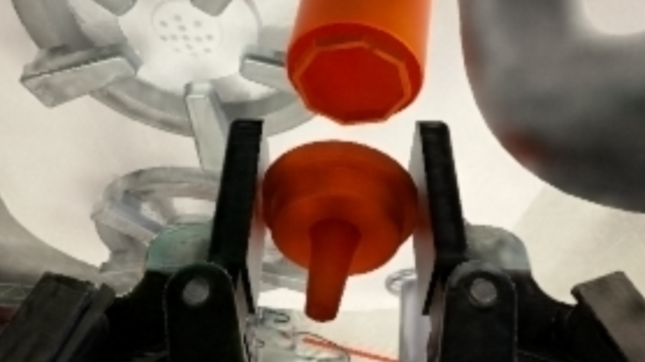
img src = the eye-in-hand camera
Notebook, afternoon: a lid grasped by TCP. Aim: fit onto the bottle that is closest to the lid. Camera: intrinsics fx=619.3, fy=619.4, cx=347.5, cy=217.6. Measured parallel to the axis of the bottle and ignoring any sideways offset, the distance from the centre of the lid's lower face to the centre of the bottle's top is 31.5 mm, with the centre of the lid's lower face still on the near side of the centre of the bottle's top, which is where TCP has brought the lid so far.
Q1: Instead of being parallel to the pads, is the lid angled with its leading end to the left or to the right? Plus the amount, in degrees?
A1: 4° right
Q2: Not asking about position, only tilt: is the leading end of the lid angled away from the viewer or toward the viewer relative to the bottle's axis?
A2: Away
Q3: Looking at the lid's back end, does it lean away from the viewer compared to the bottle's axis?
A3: No
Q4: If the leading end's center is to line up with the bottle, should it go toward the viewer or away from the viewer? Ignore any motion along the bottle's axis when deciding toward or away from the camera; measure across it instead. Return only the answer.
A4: Toward
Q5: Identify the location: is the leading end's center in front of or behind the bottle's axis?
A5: Behind
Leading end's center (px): [339, 197]
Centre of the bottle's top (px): [351, 87]
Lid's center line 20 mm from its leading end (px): [333, 268]
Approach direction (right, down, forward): [0.08, -0.84, 0.54]
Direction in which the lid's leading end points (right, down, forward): [0.05, -0.73, 0.68]
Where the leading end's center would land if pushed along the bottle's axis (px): [350, 95]
